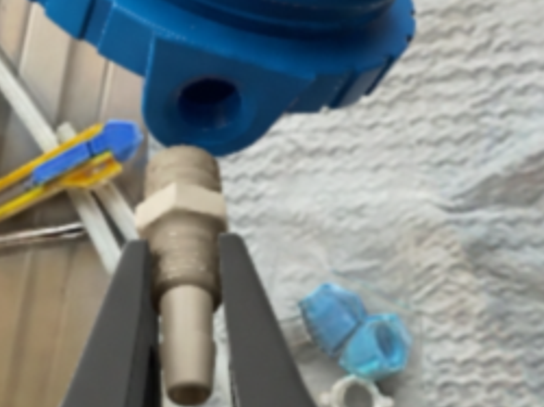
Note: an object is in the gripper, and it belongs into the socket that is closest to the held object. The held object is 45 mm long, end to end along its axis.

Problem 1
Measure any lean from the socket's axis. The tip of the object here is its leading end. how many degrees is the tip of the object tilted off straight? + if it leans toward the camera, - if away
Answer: -4°

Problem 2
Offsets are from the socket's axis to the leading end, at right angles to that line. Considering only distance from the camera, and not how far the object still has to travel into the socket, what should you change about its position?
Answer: Move it farther from the camera

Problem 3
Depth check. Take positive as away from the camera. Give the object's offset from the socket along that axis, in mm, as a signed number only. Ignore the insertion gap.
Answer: -5.6

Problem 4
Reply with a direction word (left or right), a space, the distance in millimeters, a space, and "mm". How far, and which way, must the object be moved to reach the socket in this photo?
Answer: right 6.0 mm
